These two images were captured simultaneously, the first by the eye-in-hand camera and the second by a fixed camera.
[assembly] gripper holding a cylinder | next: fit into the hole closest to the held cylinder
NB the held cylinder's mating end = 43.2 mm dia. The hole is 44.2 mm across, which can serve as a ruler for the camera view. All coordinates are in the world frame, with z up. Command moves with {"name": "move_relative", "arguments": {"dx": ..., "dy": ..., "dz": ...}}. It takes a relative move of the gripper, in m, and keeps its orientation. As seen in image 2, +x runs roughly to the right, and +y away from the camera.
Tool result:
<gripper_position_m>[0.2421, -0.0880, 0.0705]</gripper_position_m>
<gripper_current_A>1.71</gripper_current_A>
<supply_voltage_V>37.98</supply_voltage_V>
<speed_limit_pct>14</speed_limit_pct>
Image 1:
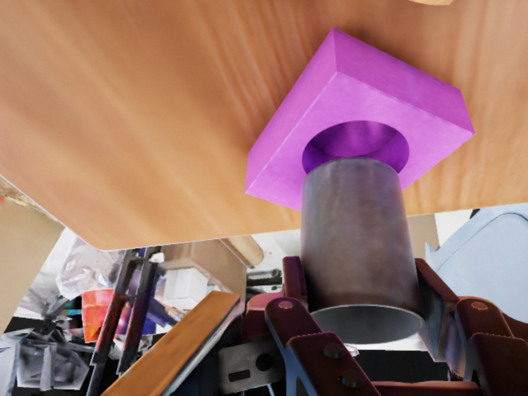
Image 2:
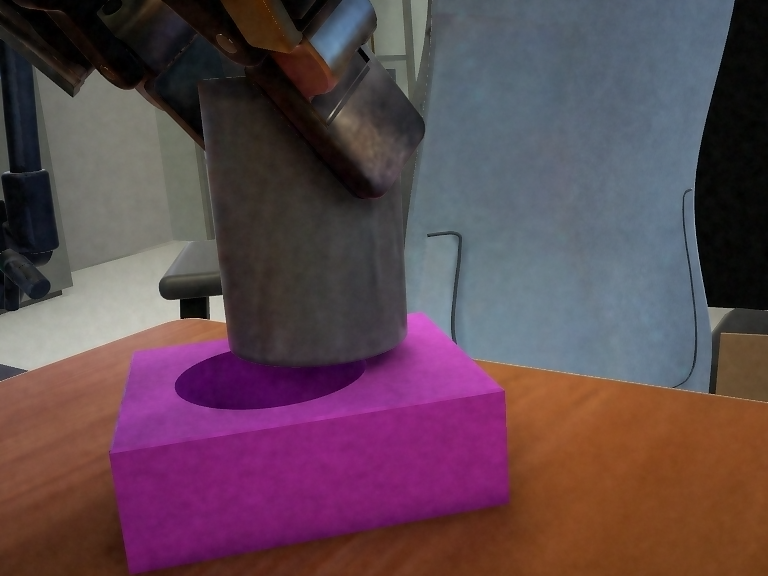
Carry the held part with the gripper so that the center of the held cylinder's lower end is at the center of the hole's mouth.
{"name": "move_relative", "arguments": {"dx": -0.0111, "dy": -0.0083, "dz": -0.0047}}

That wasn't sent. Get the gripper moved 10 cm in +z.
{"name": "move_relative", "arguments": {"dx": 0.0000, "dy": 0.0000, "dz": 0.1000}}

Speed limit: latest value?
14%
